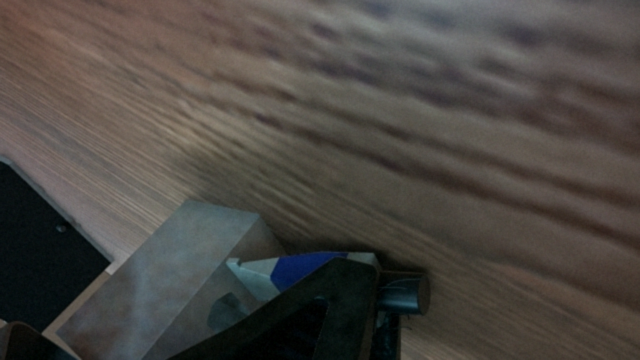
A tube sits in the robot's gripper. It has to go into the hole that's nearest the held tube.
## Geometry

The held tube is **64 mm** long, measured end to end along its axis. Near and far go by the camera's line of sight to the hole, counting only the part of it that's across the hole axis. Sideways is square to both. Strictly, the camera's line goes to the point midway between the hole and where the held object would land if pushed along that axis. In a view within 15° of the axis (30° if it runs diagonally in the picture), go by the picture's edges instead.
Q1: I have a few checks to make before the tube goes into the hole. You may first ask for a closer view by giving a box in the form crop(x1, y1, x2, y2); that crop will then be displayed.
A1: crop(180, 20, 520, 360)
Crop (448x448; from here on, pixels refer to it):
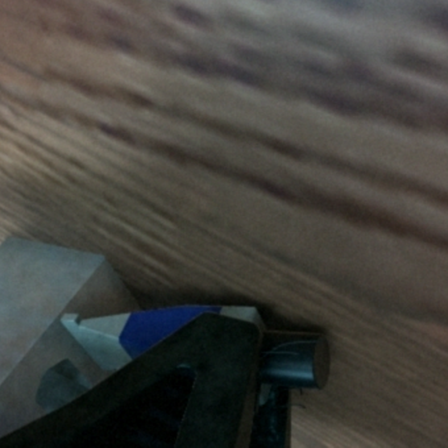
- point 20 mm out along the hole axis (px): (119, 422)
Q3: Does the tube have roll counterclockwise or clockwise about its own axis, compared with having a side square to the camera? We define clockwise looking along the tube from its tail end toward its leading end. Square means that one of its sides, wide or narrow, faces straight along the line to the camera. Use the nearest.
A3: clockwise
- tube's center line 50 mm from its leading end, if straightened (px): (238, 402)
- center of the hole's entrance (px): (69, 396)
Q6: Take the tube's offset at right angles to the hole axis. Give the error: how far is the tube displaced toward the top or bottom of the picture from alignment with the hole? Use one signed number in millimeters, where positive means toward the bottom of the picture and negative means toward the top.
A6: -13.9 mm
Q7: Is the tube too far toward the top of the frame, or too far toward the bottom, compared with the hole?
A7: Too far toward the top
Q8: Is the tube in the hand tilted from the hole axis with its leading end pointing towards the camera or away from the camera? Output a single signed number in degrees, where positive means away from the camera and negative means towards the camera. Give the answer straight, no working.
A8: -4
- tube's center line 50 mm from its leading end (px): (258, 356)
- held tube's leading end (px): (83, 342)
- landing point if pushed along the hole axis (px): (78, 340)
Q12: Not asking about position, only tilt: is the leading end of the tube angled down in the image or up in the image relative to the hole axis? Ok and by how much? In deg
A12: down, 12°
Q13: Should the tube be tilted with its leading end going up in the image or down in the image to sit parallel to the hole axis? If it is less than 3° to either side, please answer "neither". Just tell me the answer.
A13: up
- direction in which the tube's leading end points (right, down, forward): [-0.85, 0.07, 0.53]
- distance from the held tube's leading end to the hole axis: 15.0 mm
